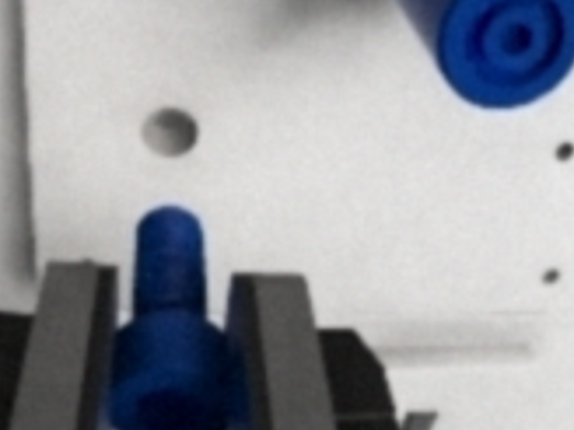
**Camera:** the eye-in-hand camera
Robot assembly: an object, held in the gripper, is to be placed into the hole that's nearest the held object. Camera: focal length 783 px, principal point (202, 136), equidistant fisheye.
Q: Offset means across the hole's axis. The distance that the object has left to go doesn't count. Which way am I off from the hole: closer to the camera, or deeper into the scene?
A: Closer to the camera.

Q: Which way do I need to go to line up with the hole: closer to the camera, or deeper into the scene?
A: Deeper into the scene.

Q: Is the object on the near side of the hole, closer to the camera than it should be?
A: Yes
